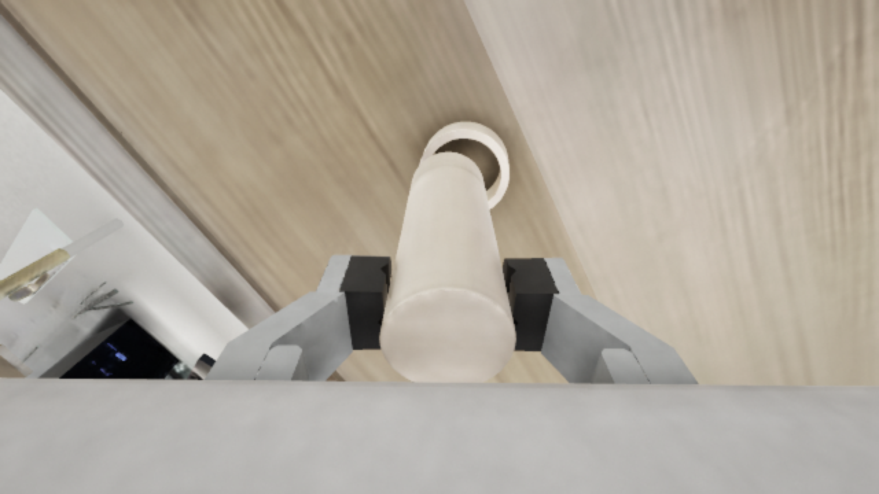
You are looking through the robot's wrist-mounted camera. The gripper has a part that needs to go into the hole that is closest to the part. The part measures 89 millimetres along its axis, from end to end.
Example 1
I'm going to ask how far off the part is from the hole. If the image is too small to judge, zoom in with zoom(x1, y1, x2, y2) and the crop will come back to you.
zoom(330, 110, 640, 420)
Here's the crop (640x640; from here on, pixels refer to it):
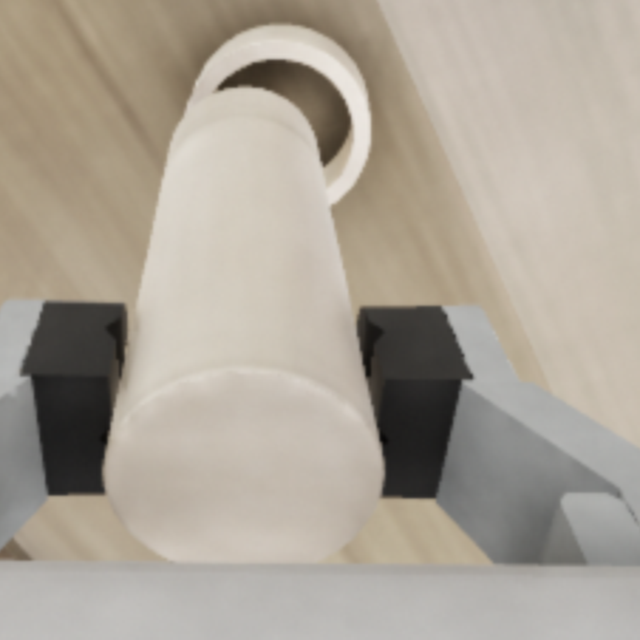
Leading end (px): [243, 159]
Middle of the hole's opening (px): [276, 136]
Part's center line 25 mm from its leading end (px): [243, 213]
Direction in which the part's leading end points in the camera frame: [0.01, -0.51, 0.86]
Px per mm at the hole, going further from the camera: 4.4
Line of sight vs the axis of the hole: 21°
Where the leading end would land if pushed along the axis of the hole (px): [249, 132]
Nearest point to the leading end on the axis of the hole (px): [271, 163]

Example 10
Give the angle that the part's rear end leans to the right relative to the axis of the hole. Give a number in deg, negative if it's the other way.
+6

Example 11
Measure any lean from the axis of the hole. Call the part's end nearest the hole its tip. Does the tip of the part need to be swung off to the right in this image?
Yes.

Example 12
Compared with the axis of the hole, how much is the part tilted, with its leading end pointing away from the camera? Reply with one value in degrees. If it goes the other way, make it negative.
+1

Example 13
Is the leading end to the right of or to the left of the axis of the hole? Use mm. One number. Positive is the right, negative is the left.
-5.8

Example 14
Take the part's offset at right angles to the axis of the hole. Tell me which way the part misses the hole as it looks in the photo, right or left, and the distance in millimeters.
Left, 5.8 millimeters
